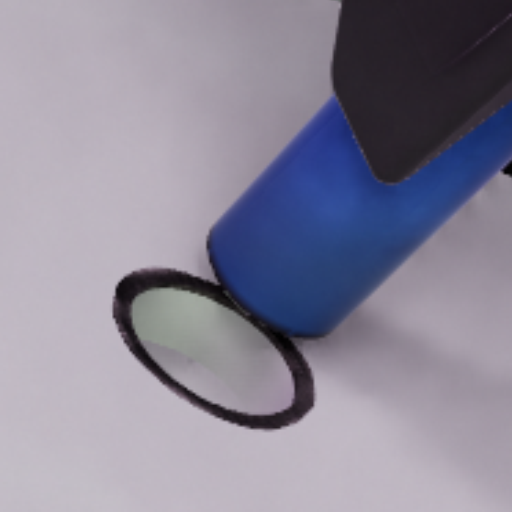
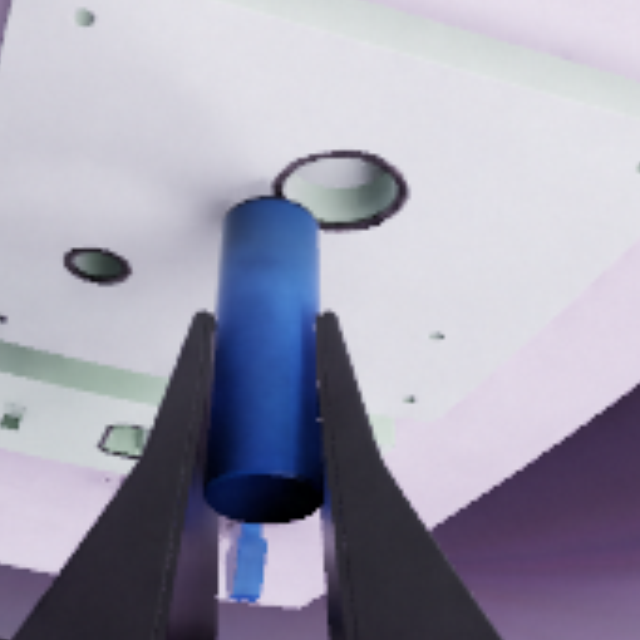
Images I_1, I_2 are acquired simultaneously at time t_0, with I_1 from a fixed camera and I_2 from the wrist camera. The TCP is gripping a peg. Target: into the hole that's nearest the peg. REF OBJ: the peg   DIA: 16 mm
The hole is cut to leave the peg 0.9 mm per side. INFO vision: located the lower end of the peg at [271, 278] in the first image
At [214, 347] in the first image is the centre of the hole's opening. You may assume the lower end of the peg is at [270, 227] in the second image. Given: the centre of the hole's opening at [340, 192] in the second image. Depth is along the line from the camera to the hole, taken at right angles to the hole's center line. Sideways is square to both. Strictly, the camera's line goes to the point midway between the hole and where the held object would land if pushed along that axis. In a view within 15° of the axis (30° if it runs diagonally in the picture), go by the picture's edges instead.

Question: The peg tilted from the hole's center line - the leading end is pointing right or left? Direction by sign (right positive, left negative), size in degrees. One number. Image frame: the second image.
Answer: -1
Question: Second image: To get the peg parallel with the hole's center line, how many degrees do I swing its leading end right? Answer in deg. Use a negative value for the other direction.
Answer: 1
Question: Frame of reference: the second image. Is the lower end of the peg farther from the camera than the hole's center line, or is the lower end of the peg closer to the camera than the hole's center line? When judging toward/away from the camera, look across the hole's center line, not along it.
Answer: Farther
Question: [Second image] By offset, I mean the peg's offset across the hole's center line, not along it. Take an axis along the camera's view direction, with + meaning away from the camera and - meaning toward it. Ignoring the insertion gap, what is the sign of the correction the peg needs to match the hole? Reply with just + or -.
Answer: -
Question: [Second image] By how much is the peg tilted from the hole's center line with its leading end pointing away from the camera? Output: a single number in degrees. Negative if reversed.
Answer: 8
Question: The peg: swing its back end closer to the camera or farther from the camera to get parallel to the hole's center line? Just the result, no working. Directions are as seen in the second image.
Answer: Farther
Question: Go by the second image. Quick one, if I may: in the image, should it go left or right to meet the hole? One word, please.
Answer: right
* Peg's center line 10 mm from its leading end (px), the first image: [334, 214]
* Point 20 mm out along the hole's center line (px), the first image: [331, 191]
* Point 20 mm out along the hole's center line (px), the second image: [341, 300]
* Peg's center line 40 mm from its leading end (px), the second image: [265, 438]
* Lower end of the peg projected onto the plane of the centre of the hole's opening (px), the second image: [270, 216]
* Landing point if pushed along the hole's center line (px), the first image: [259, 296]
